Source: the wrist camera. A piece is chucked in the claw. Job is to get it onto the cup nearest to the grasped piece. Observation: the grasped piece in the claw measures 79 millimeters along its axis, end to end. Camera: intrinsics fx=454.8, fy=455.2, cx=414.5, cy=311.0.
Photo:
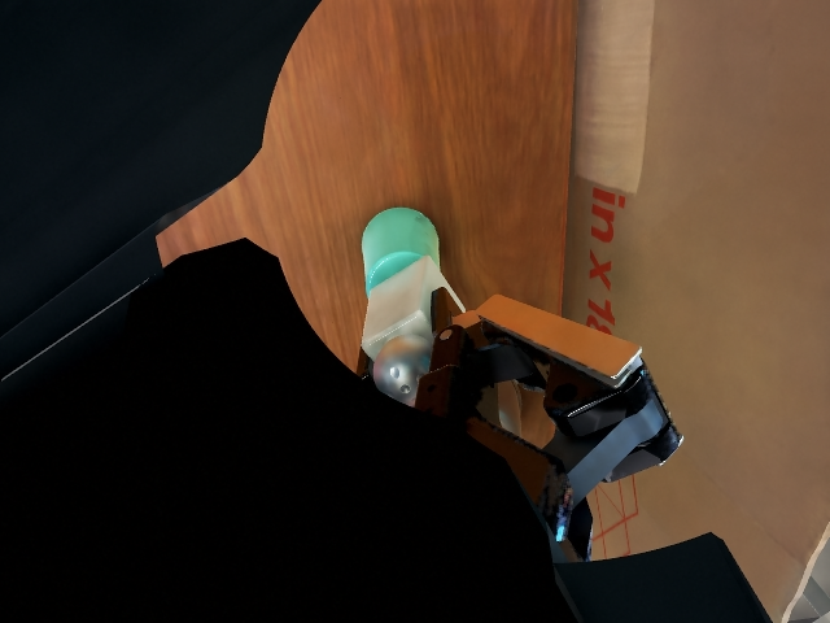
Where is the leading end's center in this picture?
[418, 299]

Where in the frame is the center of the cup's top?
[404, 288]

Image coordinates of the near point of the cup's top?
[399, 253]

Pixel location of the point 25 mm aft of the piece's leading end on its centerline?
[415, 321]

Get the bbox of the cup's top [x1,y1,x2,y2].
[366, 253, 441, 321]

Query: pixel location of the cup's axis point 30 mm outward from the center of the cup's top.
[406, 316]

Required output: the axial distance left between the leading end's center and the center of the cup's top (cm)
0.52 cm

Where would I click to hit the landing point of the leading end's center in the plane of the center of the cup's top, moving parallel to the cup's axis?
[417, 295]

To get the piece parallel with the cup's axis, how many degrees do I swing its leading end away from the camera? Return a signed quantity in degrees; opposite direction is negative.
-3

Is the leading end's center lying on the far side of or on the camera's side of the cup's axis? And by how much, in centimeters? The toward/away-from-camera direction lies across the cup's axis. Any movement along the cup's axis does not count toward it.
far side, 0.46 cm

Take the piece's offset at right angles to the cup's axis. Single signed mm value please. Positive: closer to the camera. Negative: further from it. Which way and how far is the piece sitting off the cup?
-4.6

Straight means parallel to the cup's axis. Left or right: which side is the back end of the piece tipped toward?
Left

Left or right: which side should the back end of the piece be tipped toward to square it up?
Right

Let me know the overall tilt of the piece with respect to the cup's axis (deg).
7 degrees
